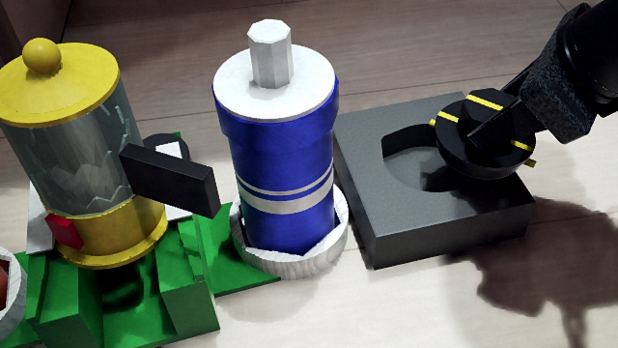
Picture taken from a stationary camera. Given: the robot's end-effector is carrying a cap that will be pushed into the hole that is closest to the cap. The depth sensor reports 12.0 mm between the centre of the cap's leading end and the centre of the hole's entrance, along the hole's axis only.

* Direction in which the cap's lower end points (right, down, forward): [-0.02, 0.67, 0.74]
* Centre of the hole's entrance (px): (431, 156)
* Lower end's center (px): (479, 149)

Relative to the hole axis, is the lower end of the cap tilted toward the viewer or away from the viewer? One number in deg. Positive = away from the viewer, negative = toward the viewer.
0
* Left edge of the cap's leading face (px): (437, 140)
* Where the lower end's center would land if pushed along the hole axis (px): (476, 159)
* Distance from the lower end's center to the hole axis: 36 mm
